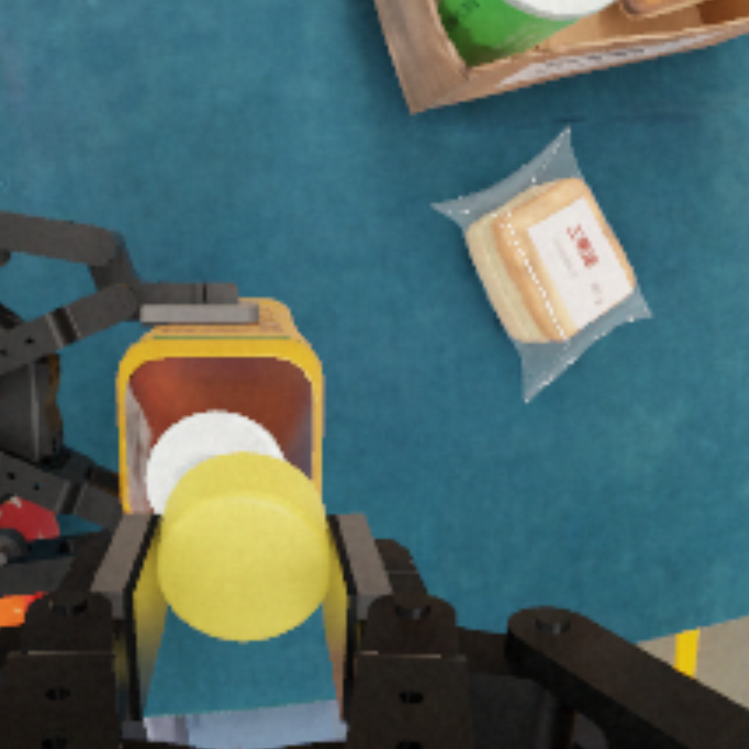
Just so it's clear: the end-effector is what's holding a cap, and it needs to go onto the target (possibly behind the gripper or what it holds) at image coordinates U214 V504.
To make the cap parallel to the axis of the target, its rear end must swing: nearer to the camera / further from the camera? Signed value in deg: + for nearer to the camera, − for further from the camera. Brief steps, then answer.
If it were straight, the cap would be seen about 19° from end-on
It's seen about 28° from end-on
Its rear end leans 28 - 19 = 9° further from the camera, so its leading end points nearer to the camera
So: +9
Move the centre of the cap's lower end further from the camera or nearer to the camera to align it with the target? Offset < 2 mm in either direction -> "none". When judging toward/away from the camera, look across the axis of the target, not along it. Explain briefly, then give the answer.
Leading end at (244, 525), target at (214, 504)
Gap along the axis ≈ 20.5 mm
Pushed straight on, it lands at (244, 493)
Its miss has a component of 11.9 px nearer to the camera
Scale that way ≈ 4.47 px/mm
Offset = 11.9 / 4.47 = 2.7 mm
So: Further
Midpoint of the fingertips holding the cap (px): (244, 577)
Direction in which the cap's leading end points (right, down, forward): [-0.03, -0.32, 0.95]
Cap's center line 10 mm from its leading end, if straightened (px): (244, 544)
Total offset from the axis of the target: 6.7 mm
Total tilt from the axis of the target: 9 degrees
